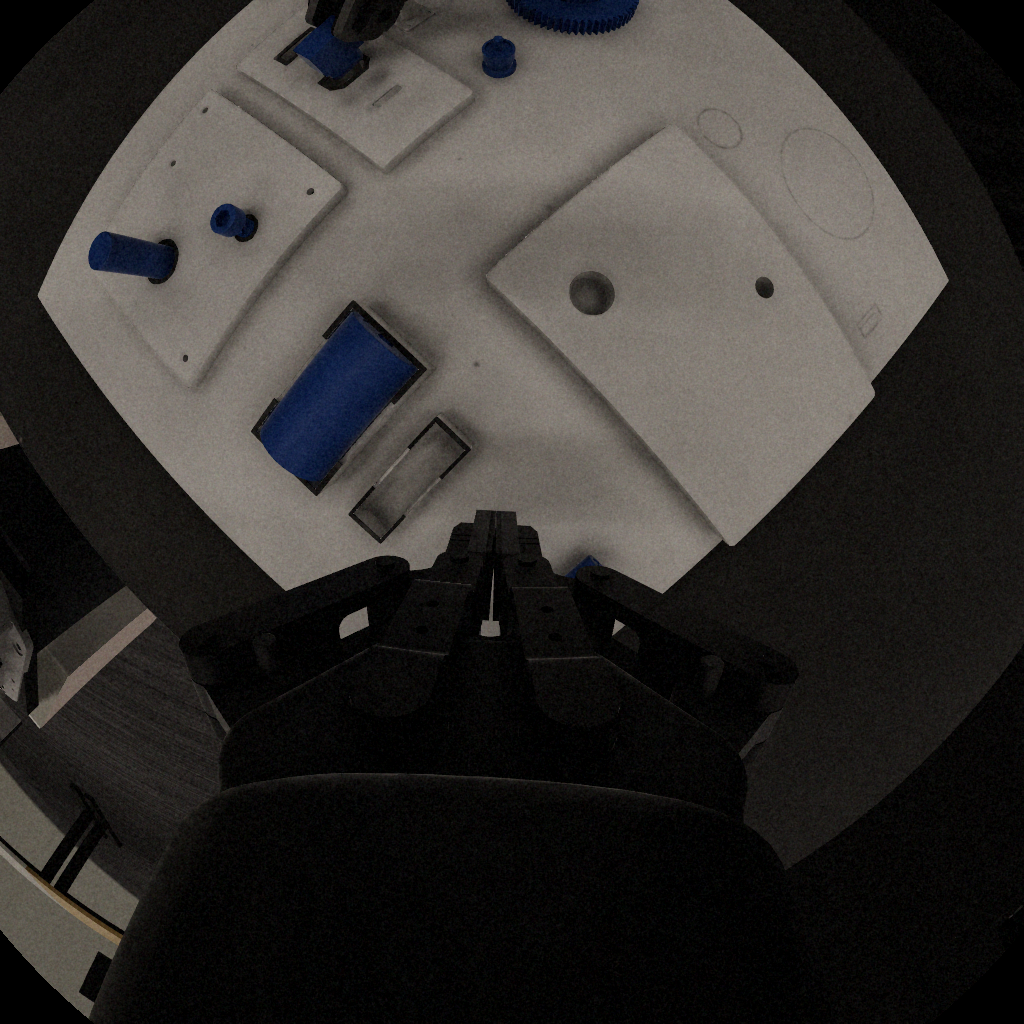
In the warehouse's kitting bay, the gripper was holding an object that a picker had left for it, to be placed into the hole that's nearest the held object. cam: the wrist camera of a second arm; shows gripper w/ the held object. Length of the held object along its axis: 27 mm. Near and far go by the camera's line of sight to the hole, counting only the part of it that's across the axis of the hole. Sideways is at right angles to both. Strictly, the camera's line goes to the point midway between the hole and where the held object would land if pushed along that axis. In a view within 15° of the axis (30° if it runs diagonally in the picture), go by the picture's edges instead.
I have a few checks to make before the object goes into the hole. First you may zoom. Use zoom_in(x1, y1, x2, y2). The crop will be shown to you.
zoom_in(300, 20, 400, 120)
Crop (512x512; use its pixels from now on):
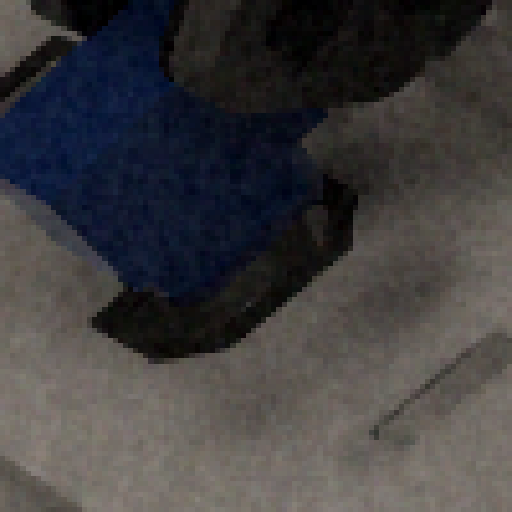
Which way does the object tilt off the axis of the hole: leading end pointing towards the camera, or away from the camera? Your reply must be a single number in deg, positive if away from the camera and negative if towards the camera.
+1
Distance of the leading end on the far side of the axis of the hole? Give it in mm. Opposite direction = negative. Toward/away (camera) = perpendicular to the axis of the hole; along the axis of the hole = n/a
+0.3
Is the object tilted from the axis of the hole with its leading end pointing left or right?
Right
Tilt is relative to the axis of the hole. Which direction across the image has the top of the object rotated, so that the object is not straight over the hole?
Left
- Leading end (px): (238, 231)
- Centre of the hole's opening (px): (236, 266)
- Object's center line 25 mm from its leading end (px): (112, 93)
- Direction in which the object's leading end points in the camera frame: [0.08, -0.38, 0.92]
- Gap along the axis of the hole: 4.0 mm
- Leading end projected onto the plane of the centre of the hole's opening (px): (252, 255)
